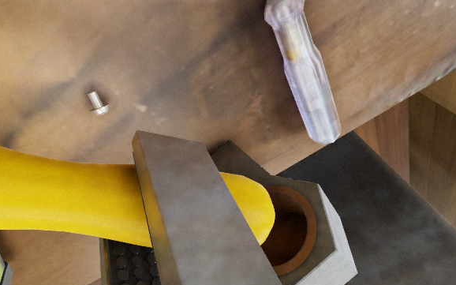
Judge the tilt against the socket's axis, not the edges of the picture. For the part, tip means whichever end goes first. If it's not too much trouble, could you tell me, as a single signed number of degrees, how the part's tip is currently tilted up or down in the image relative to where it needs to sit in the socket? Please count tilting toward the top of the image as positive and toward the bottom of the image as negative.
+9°
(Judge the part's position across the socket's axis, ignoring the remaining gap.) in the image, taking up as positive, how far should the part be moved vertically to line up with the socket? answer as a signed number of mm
-1.0 mm
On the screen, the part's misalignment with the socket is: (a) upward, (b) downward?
(a) upward
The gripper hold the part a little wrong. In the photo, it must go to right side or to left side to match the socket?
Left side
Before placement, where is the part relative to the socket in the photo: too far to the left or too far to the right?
It's too far to the right.
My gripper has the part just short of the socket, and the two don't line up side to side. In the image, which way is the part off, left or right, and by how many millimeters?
Right, 1.7 mm
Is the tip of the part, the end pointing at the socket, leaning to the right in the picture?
Yes
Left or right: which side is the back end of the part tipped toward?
Left
